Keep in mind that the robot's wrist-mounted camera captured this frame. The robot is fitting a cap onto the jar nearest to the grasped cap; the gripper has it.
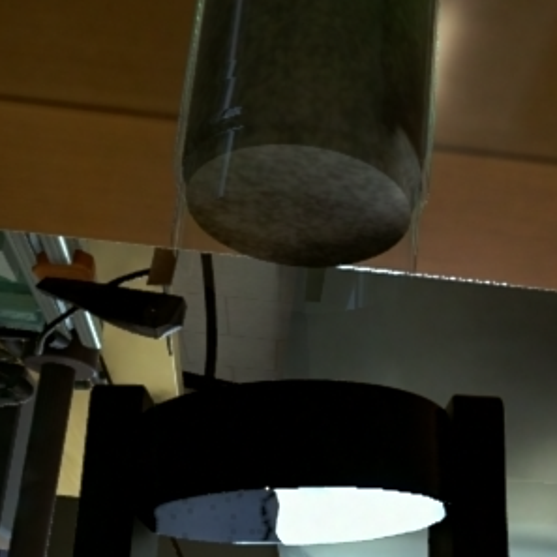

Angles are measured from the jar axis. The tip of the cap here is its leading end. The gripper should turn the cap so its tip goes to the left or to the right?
So the tip goes to the right.
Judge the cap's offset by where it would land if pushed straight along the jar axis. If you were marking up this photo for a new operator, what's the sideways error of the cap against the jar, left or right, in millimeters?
Right, 2.4 mm
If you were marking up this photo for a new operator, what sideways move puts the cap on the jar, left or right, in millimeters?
Left, 2.4 mm
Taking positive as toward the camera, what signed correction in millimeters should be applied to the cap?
-6.7 mm
